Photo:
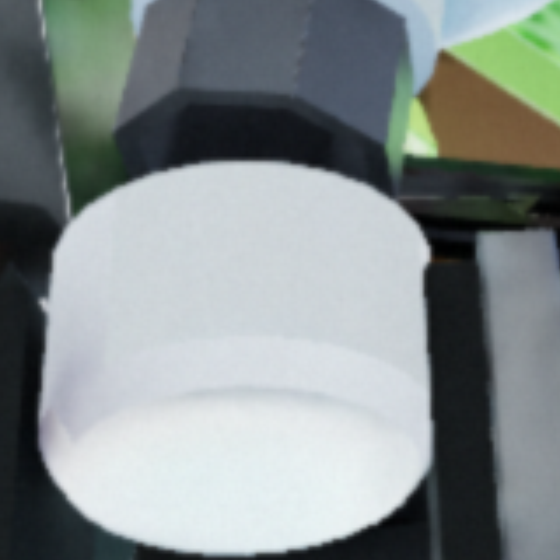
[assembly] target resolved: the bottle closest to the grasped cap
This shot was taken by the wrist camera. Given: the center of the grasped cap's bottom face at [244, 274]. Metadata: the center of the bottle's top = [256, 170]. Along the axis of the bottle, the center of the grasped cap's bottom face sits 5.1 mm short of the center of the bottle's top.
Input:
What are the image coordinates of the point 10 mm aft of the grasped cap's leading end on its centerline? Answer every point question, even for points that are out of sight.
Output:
[243, 427]

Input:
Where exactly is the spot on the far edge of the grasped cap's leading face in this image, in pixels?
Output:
[226, 371]

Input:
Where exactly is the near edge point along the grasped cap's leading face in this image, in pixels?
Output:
[265, 161]

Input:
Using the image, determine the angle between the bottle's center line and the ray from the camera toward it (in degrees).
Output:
58°

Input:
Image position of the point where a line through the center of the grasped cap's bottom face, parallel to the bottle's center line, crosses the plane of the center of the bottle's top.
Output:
[259, 200]

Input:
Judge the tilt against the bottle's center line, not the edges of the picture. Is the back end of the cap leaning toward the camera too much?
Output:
Yes

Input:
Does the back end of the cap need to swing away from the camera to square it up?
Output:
Yes

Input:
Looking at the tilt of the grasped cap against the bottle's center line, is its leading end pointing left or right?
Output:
Left

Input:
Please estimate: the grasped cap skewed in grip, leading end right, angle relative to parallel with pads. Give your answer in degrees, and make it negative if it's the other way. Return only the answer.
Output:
0

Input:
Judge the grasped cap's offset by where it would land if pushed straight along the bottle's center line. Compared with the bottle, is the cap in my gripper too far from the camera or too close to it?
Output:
It's too far from the camera.

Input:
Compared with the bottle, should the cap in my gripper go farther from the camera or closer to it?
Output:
It should go closer to the camera.

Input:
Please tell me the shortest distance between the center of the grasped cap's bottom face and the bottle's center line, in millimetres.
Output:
3.3 mm
